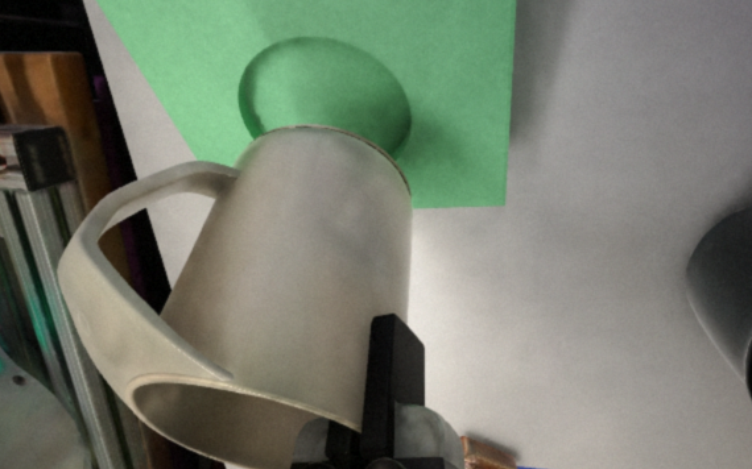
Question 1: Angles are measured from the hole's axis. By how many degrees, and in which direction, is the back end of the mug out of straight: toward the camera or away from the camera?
2°, toward the camera
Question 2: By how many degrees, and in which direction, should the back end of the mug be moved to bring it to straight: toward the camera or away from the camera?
2°, away from the camera
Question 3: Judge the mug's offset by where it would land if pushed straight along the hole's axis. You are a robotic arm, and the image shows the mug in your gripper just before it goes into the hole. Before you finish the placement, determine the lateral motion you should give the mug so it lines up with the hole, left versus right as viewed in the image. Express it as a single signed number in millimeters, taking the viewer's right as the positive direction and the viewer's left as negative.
-9 mm
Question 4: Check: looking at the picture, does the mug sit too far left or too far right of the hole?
Too far right
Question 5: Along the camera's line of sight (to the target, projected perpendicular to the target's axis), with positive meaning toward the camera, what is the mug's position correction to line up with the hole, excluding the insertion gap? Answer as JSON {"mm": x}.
{"mm": 5}
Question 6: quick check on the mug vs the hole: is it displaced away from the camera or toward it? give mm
away from the camera, 5 mm
